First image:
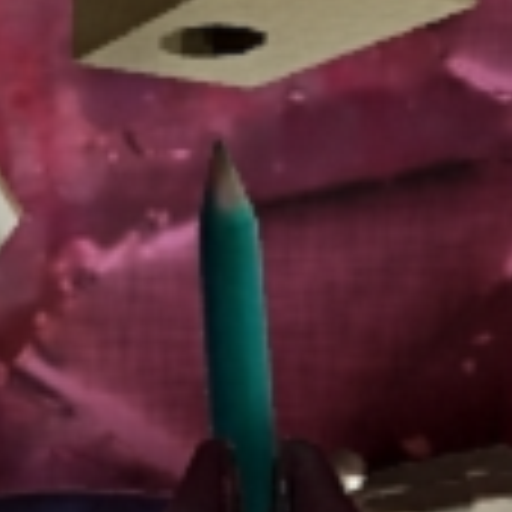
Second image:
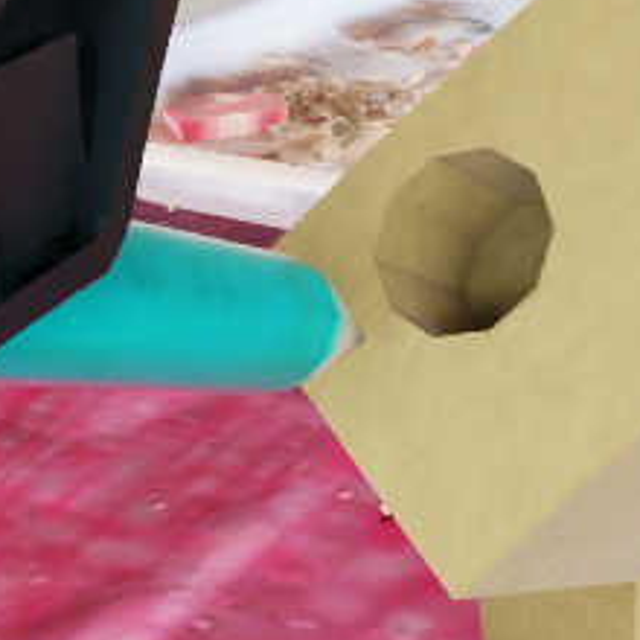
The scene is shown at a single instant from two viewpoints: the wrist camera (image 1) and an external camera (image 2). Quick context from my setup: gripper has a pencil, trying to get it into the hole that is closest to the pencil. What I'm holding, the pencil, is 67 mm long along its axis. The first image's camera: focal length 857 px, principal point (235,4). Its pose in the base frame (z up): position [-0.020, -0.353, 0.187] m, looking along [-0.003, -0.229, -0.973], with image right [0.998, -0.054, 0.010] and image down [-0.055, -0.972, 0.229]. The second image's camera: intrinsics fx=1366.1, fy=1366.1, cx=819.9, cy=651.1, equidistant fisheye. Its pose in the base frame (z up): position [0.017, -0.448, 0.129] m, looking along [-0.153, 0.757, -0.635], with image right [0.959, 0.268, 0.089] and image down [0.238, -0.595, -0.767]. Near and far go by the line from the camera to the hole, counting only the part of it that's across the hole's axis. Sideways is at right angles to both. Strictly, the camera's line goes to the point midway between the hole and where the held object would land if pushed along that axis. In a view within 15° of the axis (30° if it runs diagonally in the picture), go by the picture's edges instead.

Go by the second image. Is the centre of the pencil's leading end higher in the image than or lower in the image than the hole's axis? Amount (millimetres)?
Lower, 7.4 mm
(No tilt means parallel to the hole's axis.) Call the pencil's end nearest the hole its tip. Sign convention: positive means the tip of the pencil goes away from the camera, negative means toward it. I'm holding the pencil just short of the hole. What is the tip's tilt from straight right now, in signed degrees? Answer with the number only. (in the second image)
2
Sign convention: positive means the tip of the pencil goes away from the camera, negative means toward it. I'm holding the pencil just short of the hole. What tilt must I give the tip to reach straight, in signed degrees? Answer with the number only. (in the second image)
-2
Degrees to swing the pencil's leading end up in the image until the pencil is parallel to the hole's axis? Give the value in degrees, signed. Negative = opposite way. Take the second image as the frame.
-3
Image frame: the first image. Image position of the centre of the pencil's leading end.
(218,141)
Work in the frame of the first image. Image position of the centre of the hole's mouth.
(212,42)
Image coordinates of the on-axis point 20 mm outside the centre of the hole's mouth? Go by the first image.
(220,228)
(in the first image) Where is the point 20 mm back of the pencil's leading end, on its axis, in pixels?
(231,326)
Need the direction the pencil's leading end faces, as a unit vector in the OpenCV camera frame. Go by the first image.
[-0.07, -0.95, 0.29]
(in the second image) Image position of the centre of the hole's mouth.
(460,241)
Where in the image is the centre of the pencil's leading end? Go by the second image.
(358,338)
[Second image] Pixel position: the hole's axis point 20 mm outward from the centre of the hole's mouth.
(292,164)
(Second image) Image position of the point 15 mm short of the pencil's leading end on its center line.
(205,317)
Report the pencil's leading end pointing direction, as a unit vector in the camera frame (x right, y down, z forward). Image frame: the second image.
[0.17, -0.14, 0.98]
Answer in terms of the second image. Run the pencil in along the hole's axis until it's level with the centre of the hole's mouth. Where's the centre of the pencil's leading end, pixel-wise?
(433,358)
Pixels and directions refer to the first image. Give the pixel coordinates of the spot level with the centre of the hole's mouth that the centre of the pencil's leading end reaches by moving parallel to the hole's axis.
(215,60)
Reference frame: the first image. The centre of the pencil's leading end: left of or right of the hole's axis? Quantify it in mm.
Right, 0.2 mm
